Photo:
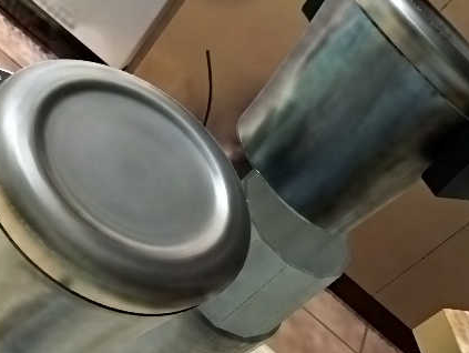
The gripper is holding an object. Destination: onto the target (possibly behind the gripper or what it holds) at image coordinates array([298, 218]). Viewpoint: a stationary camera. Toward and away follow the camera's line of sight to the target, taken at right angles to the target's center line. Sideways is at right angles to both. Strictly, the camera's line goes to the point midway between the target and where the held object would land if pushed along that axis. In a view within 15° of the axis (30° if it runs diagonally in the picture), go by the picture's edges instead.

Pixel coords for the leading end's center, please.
(295, 173)
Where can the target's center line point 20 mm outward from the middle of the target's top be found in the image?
(341, 180)
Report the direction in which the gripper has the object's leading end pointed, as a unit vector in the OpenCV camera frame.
[-0.66, 0.64, 0.38]
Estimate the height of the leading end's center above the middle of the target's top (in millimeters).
8 mm
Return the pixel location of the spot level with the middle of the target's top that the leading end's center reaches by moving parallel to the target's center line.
(279, 188)
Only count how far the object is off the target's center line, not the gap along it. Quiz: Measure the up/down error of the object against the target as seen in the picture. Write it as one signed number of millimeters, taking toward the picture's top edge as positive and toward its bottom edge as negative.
+11 mm
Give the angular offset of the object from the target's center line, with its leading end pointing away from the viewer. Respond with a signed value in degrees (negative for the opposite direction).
-11
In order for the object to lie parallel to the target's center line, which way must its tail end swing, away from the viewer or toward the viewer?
Toward
